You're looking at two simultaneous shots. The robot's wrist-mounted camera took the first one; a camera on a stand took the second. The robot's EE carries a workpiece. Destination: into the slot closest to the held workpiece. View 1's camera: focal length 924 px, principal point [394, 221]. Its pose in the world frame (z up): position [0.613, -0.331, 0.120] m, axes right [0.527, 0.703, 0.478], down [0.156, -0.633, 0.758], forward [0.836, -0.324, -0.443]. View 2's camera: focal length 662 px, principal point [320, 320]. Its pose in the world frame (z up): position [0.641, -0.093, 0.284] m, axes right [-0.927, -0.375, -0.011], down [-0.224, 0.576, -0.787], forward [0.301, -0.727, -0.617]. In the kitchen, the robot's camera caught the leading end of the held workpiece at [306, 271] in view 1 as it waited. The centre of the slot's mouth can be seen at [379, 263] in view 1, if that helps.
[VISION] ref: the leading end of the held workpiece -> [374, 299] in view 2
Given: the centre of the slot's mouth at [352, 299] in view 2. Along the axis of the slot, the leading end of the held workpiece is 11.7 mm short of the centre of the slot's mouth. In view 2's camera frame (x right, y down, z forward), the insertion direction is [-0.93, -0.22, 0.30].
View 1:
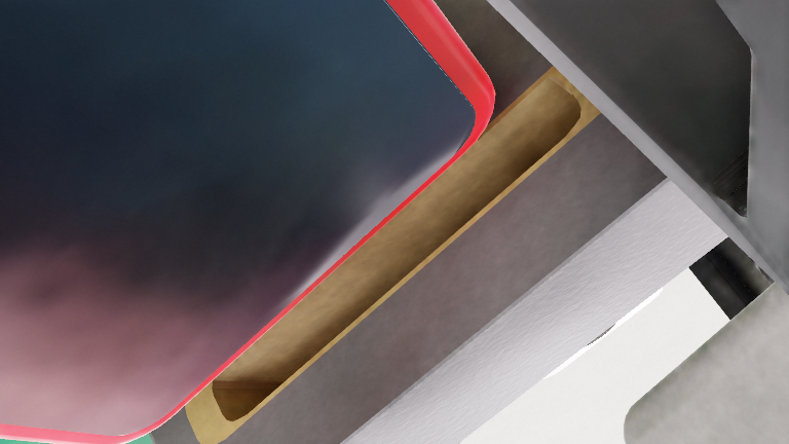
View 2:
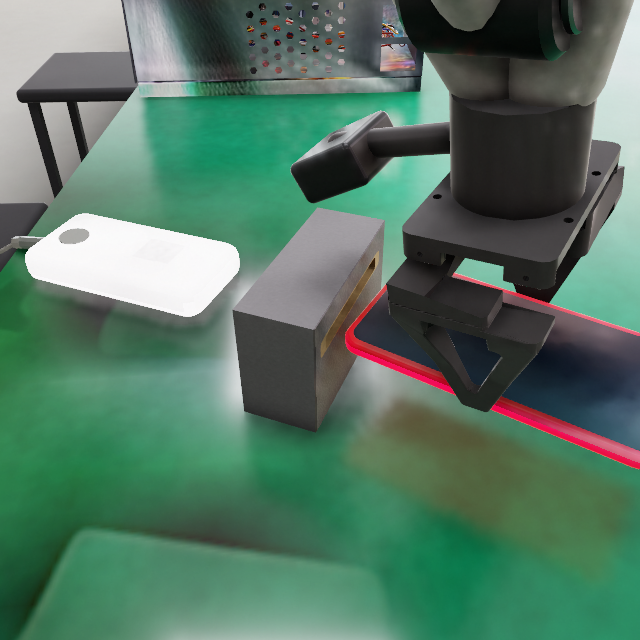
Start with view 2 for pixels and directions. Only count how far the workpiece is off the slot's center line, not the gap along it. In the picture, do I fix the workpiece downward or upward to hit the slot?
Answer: Fix it downward in the picture.
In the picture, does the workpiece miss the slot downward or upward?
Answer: It misses upward in the picture.
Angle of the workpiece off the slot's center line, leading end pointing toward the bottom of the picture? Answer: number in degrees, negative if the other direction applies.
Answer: -7
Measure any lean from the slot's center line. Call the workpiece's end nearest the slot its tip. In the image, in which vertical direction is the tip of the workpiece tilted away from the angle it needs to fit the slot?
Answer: Up
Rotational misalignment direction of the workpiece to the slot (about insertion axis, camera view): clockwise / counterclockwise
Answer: counterclockwise
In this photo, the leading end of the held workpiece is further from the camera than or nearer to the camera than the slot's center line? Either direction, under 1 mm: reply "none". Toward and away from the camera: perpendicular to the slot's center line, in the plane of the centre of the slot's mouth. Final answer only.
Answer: further
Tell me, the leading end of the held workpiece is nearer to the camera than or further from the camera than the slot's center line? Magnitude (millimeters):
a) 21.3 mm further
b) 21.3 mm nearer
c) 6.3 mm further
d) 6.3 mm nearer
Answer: c
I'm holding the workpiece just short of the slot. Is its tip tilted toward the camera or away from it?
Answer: Away from the camera.
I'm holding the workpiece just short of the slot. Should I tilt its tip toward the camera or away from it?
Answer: Toward the camera.
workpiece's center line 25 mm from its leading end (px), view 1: [219, 229]
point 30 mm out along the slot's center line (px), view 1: [264, 238]
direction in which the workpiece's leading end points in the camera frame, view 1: [0.39, 0.28, 0.88]
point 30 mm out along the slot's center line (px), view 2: [402, 310]
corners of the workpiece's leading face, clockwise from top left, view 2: [403, 260], [403, 270], [343, 343], [342, 332]
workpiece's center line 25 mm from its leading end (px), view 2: [413, 313]
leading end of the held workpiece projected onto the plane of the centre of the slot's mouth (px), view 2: [356, 295]
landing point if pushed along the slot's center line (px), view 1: [347, 279]
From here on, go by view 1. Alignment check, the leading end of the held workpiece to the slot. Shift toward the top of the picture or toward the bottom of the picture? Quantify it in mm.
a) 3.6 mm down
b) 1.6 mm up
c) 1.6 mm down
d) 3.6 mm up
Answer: d
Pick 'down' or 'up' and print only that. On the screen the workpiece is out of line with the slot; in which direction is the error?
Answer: down
